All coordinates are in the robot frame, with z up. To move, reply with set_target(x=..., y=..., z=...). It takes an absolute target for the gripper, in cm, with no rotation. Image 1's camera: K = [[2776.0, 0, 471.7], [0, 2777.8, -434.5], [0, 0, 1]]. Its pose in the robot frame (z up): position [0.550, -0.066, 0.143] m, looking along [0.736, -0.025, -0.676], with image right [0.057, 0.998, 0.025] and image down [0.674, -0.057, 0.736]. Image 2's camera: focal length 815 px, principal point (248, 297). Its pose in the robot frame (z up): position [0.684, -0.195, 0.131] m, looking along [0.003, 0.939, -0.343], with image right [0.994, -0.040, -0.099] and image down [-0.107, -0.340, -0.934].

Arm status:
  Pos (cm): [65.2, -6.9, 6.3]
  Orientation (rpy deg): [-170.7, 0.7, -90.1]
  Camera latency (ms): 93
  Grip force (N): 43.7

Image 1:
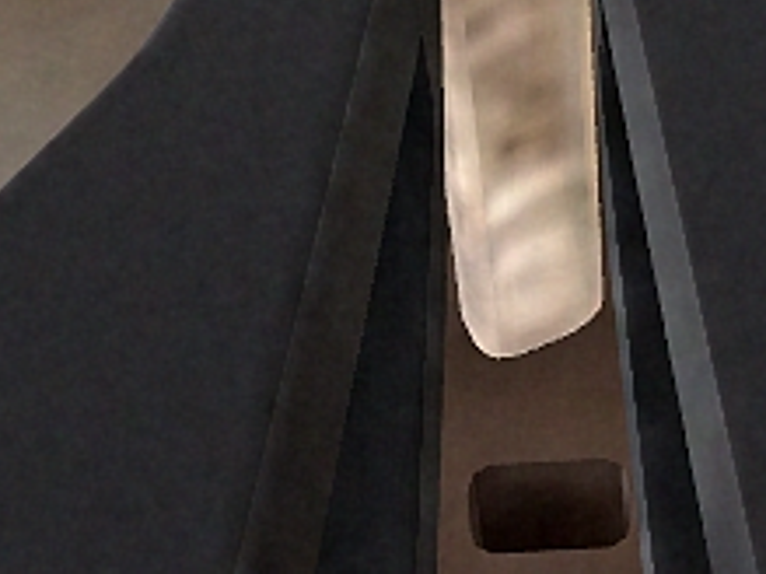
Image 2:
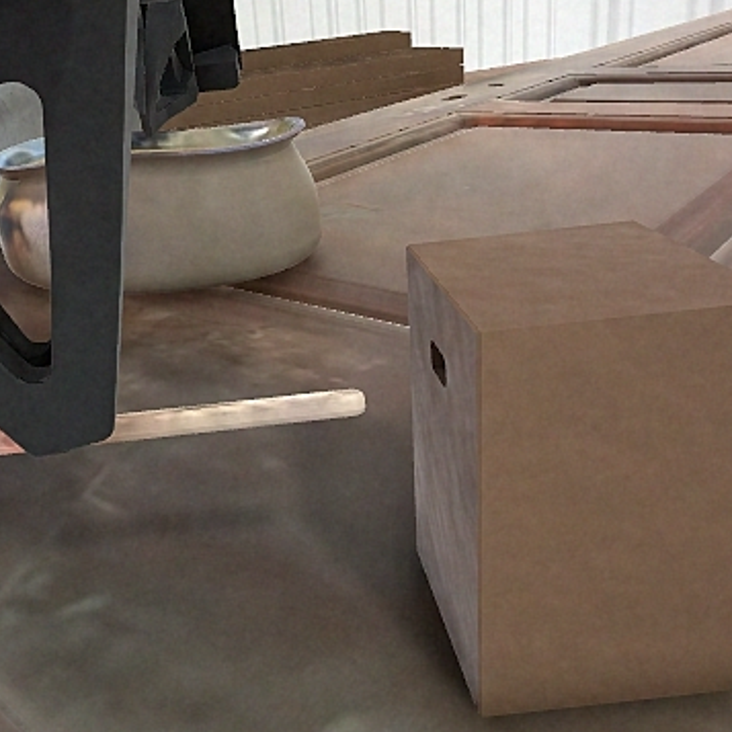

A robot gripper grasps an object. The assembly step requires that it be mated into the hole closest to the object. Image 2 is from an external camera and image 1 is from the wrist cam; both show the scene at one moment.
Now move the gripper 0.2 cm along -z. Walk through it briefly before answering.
Now at [65.2, -6.9, 6.3]
Move by [0.0, 0.0, -0.2]
x: 65.2 + 0.0 = 65.2
y: -6.9 + 0.0 = -6.9
z: 6.3 - 0.2 = 6.1
Answer: set_target(x=65.2, y=-6.9, z=6.1)
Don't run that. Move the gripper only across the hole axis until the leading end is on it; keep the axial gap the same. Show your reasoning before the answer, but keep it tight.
Now at [65.2, -6.9, 6.3]
Move by [0.0, 0.0, 0.6]
x: 65.2 + 0.0 = 65.2
y: -6.9 + 0.0 = -6.9
z: 6.3 + 0.6 = 6.9
Answer: set_target(x=65.2, y=-6.9, z=6.9)
